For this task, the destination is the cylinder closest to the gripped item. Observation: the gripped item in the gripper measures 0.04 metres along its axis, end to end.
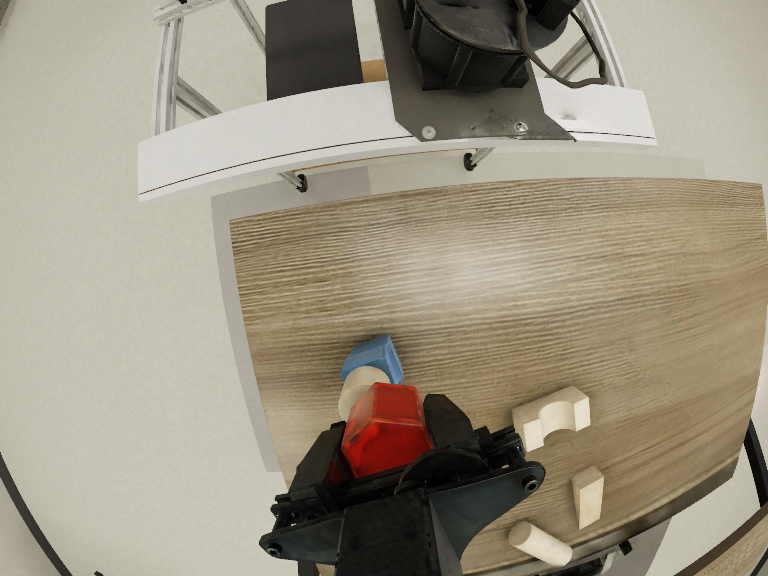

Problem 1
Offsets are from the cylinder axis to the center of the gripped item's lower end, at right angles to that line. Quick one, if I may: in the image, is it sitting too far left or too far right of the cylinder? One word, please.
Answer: right
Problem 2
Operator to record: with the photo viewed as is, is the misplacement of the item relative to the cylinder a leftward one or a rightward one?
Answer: Rightward
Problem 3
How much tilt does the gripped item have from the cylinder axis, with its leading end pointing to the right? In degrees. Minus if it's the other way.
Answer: 0
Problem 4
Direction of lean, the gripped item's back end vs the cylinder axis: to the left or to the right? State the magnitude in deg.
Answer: 0°
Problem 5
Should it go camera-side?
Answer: Yes.
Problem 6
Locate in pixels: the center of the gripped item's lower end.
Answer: (389, 413)
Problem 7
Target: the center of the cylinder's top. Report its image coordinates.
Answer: (364, 409)
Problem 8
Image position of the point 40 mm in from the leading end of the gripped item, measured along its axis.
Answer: (389, 455)
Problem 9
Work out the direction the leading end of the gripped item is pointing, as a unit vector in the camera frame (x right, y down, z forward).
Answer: [0.01, -0.11, 0.99]
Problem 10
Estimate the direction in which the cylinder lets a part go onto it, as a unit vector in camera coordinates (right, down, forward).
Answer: [0.00, -0.10, 1.00]
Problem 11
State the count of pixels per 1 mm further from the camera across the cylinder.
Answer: 1.7
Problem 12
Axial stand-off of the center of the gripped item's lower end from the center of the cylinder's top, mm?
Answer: 0.7 mm
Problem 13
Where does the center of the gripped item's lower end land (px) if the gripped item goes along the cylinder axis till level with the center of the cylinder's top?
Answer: (389, 413)
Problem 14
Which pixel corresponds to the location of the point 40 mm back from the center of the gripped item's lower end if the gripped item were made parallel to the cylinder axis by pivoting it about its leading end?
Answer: (389, 455)
